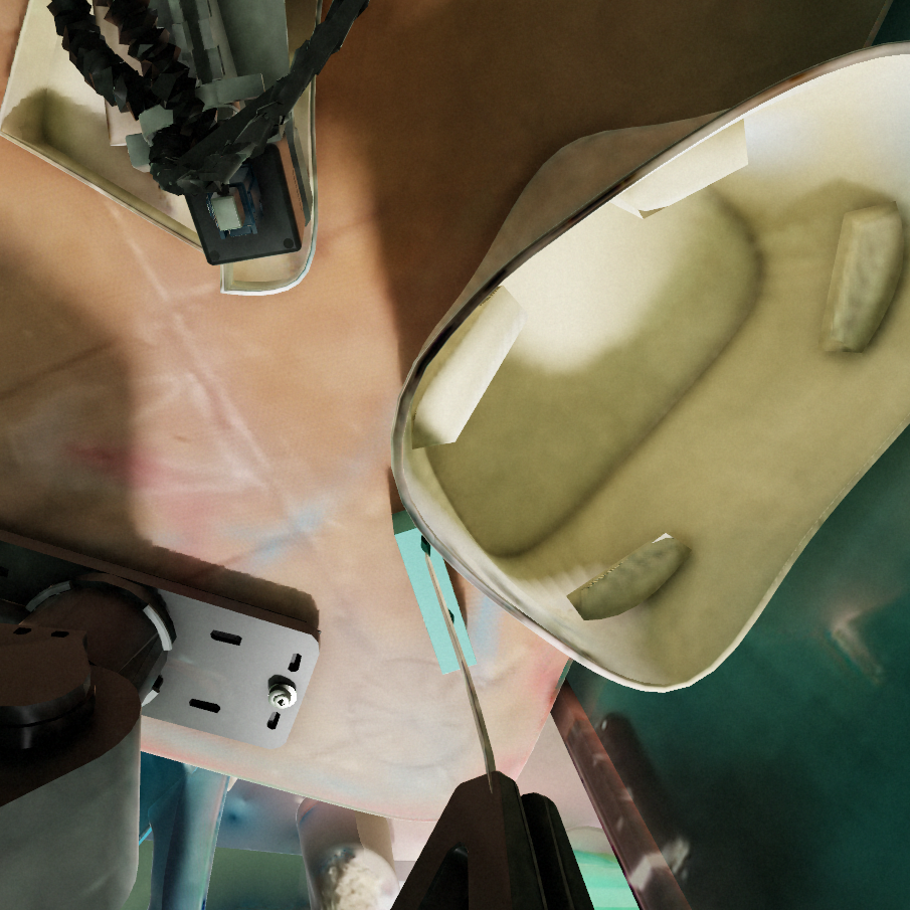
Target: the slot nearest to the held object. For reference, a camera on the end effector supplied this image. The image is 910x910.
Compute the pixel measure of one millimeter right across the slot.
2.2

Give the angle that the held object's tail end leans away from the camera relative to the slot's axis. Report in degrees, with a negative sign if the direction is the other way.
-1.2

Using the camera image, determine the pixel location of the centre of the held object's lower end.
x=427, y=558

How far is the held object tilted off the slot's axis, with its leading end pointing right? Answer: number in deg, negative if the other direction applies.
-0.8

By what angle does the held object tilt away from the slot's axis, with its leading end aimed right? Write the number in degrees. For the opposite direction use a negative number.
-0.8

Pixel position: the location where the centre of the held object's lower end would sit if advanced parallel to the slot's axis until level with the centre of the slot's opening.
x=421, y=536

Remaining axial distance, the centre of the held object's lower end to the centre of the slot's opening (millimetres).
27 mm

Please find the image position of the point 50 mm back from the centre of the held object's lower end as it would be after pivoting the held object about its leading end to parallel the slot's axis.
x=441, y=613

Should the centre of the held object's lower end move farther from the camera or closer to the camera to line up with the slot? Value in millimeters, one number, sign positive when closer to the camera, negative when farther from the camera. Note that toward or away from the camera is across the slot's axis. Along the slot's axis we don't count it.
-5

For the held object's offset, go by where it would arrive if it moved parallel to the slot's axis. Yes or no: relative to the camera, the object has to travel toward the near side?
No
